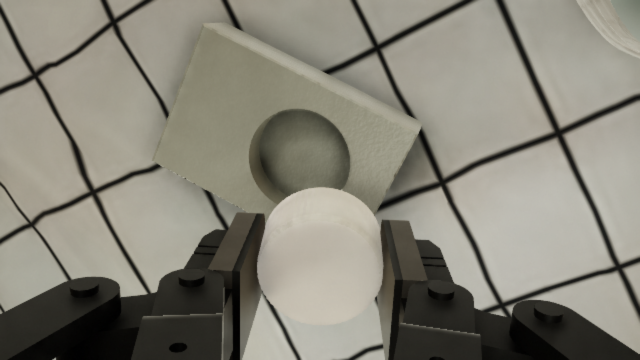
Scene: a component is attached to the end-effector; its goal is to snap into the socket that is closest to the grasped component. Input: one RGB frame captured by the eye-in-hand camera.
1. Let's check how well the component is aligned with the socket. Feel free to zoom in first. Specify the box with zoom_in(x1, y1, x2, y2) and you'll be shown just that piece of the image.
zoom_in(230, 30, 560, 360)
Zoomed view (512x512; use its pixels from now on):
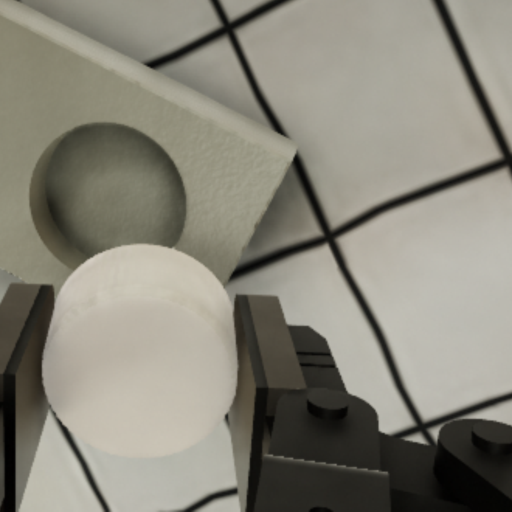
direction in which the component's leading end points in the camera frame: [0.04, -0.37, 0.93]
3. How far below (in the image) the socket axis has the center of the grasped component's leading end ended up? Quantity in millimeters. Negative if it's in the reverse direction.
15
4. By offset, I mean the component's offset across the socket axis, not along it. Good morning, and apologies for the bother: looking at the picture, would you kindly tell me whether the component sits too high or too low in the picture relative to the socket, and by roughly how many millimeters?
Too low, by 15 mm
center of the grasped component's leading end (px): [143, 328]
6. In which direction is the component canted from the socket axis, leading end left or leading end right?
left
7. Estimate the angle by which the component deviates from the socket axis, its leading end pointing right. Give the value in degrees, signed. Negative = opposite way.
-11
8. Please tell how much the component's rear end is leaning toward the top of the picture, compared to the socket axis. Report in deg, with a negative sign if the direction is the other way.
-6
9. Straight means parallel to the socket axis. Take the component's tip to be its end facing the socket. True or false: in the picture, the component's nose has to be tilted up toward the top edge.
False
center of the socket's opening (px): [106, 203]
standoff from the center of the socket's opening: 28 mm
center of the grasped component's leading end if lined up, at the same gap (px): [64, 240]
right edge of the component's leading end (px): [235, 327]
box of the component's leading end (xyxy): [52, 244, 234, 406]
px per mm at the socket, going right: 4.9
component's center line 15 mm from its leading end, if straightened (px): [121, 362]
